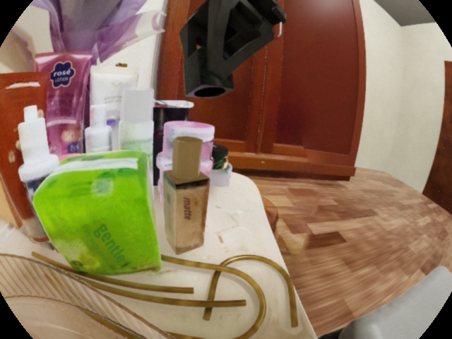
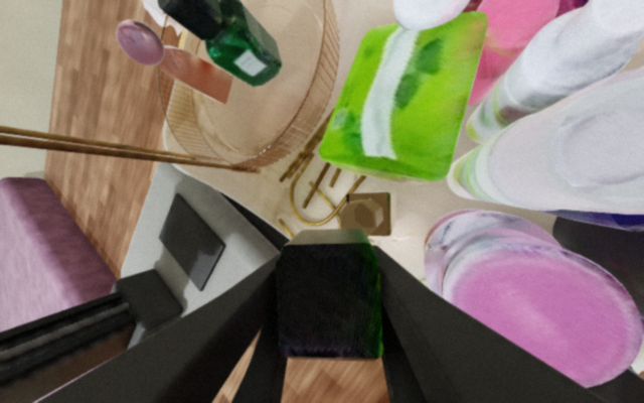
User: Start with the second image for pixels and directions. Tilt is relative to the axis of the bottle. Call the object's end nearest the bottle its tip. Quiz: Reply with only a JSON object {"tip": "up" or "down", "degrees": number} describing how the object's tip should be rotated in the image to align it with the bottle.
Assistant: {"tip": "up", "degrees": 3}
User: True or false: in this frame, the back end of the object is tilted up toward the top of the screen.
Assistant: True
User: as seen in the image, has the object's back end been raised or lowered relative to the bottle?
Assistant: it's been raised.
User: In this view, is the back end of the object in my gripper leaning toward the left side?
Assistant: No
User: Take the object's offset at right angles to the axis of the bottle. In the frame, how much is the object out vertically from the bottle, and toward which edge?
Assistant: 14 mm, toward the bottom edge
